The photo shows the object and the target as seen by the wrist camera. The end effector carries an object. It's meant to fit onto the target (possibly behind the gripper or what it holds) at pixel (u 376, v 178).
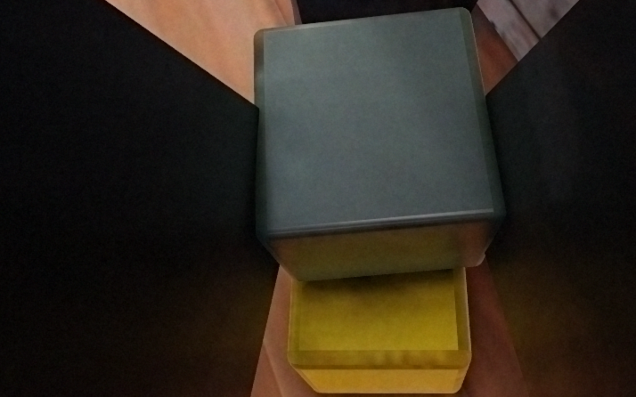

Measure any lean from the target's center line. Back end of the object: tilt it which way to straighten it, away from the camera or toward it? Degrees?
Away from the camera, 6°
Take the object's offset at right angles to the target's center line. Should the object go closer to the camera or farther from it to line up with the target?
Farther
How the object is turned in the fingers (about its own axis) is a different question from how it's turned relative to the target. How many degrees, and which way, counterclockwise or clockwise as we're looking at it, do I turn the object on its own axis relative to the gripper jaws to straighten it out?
2 degrees clockwise
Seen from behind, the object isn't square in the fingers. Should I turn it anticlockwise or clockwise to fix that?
clockwise
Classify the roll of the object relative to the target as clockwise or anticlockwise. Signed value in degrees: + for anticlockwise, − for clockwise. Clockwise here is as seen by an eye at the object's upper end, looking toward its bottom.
+5
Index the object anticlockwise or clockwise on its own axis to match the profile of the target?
clockwise
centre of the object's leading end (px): (378, 186)
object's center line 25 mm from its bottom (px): (369, 126)
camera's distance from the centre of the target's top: 11.2 cm
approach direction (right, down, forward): [0.09, 0.50, 0.86]
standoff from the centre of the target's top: 2 mm
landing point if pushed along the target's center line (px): (378, 190)
